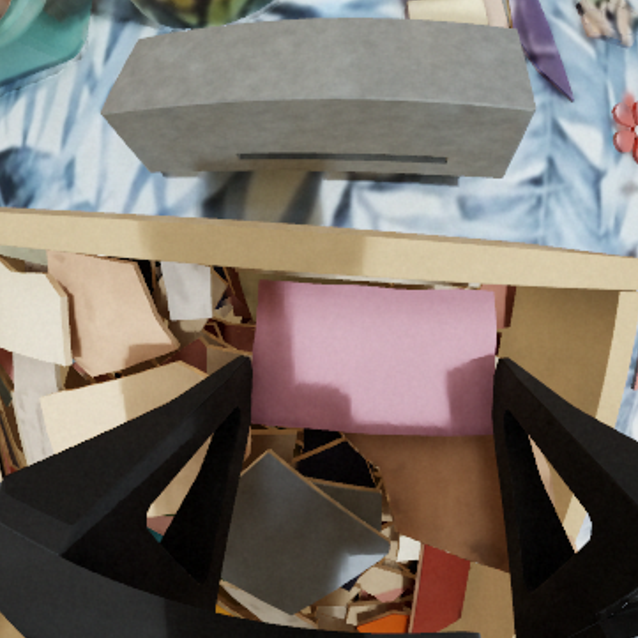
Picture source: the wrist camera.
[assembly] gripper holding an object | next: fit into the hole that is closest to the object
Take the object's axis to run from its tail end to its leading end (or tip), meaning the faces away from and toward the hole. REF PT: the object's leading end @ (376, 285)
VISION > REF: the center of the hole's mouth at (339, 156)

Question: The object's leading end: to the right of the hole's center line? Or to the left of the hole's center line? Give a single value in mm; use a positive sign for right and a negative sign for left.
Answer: 14.3

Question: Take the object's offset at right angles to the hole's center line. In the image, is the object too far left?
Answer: No

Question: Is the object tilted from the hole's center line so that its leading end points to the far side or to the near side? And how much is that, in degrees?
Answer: near side, 9°

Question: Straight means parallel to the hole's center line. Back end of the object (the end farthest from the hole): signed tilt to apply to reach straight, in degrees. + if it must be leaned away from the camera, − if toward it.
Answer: -9°

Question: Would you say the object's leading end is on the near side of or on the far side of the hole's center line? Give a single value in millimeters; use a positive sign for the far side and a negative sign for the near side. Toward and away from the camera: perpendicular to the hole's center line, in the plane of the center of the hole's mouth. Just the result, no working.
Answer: 0.8

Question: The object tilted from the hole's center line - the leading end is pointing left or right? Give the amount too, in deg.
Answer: left, 1°

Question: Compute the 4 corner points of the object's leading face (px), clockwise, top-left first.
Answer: (259, 279), (493, 289), (490, 290), (262, 281)

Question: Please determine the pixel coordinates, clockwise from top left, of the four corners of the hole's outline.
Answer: (235, 153), (448, 157), (446, 164), (239, 159)

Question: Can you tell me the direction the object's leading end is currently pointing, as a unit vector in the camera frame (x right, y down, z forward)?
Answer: [0.04, -0.98, 0.20]

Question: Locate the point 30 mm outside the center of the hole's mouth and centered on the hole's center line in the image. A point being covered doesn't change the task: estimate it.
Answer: (329, 241)

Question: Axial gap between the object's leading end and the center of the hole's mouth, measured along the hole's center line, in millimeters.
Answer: 42.2 mm

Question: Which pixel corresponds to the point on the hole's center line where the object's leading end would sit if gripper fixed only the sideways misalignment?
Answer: (326, 281)

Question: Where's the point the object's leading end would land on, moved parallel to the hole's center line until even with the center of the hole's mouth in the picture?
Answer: (382, 161)

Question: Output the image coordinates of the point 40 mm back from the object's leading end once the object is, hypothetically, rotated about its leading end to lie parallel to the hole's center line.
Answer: (369, 427)
